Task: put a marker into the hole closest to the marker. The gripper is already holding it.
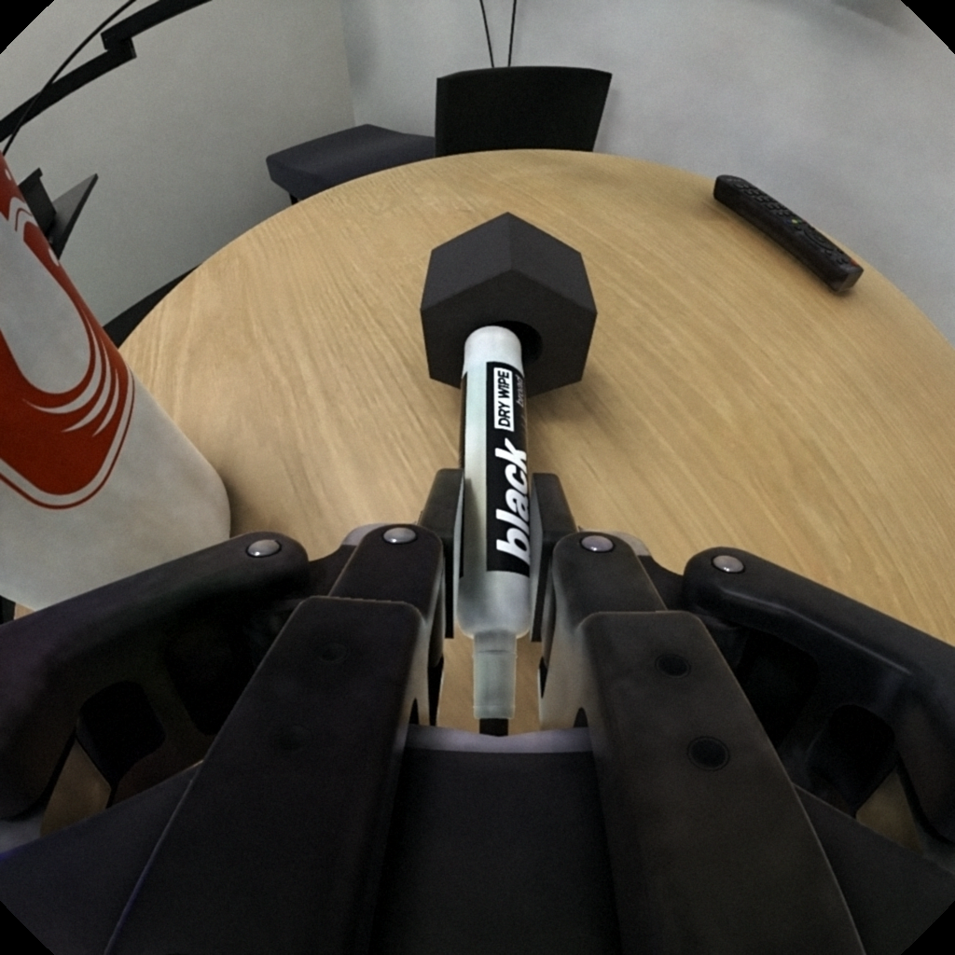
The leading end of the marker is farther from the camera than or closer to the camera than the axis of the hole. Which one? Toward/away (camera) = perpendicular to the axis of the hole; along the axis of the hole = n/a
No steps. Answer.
closer
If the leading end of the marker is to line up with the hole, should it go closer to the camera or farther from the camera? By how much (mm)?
1.9 mm farther
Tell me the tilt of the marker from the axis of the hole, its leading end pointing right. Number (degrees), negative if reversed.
-1
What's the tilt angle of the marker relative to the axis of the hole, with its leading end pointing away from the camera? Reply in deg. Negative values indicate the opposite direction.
5
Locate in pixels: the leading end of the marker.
[492, 347]
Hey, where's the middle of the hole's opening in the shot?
[507, 347]
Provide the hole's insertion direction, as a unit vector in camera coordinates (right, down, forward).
[0.02, -0.87, 0.50]
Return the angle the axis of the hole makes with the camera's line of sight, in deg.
43
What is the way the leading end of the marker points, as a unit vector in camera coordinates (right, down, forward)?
[0.02, -0.82, 0.57]
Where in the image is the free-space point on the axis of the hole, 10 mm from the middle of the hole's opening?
[508, 368]
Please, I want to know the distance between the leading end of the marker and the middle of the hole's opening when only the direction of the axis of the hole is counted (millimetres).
2.0
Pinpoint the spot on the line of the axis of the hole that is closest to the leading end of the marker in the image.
[507, 351]
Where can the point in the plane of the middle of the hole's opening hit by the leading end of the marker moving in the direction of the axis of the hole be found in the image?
[492, 343]
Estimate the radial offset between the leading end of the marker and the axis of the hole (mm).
5.4
